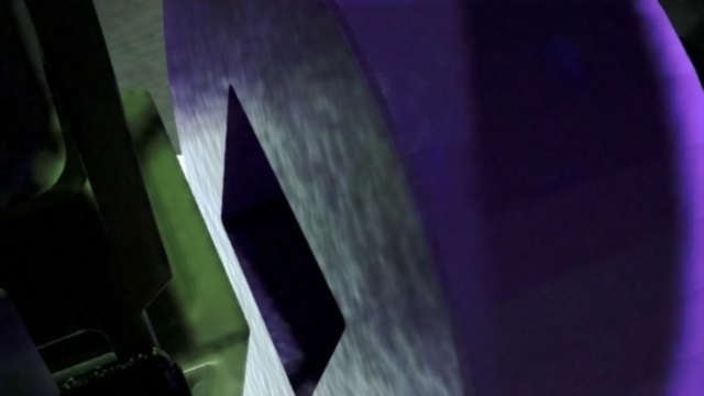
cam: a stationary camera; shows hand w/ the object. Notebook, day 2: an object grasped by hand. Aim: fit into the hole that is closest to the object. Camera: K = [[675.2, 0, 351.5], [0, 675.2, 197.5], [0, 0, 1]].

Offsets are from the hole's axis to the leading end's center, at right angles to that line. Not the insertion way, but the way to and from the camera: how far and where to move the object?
2 mm farther from the camera
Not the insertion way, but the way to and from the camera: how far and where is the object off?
2 mm too close to the camera
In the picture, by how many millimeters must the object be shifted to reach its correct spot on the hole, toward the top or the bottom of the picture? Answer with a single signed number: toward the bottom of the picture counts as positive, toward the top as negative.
+3 mm
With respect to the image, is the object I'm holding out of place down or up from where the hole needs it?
up
